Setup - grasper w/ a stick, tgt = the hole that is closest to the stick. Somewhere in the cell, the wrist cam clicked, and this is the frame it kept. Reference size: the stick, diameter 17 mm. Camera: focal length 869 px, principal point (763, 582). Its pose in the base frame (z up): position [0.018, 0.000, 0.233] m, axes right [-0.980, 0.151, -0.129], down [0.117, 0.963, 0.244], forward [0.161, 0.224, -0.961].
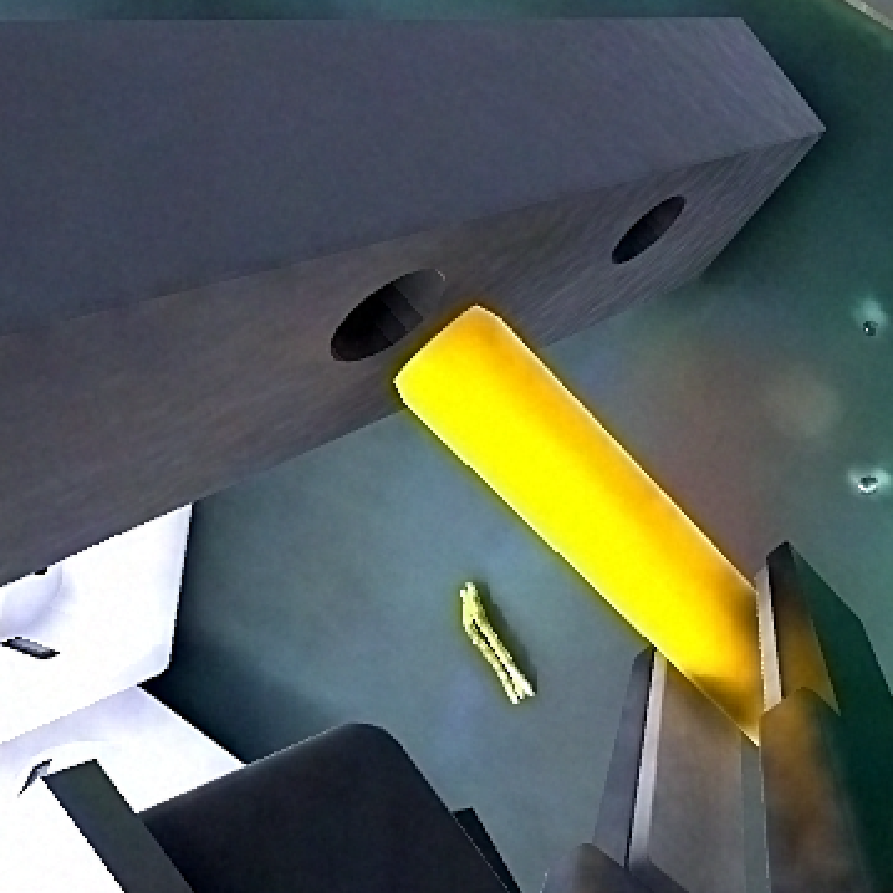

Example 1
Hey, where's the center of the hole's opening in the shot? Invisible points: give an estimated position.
(389, 316)
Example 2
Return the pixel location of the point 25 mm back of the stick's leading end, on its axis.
(569, 479)
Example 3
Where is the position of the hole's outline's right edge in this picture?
(444, 275)
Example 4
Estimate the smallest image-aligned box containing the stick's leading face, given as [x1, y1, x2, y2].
[391, 302, 479, 384]
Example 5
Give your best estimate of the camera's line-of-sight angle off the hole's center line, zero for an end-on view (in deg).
69.3
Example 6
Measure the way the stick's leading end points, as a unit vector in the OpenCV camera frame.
[-0.64, -0.69, -0.33]
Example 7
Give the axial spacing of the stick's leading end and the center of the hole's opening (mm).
6.4
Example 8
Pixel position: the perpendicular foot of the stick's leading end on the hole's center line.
(422, 354)
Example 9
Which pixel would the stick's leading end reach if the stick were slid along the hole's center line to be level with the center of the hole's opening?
(403, 305)
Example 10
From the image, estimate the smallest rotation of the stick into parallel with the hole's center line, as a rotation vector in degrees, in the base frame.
[12, 7, 1]
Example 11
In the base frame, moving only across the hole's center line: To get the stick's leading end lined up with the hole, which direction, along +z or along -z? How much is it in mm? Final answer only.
0.8 mm +z
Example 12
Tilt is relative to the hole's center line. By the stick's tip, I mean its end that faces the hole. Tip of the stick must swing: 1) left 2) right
2
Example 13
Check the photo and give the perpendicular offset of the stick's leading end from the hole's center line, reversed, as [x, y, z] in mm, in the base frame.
[1.9, 1.1, 0.8]
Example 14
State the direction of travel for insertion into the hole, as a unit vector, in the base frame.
[0.52, -0.86, 0.00]
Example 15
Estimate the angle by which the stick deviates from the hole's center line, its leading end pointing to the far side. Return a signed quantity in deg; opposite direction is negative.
-12.9
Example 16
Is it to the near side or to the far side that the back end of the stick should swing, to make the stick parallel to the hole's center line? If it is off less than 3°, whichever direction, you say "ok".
near side
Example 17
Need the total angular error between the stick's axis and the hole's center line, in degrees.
13.6
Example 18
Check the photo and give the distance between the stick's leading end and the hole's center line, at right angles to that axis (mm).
2.3
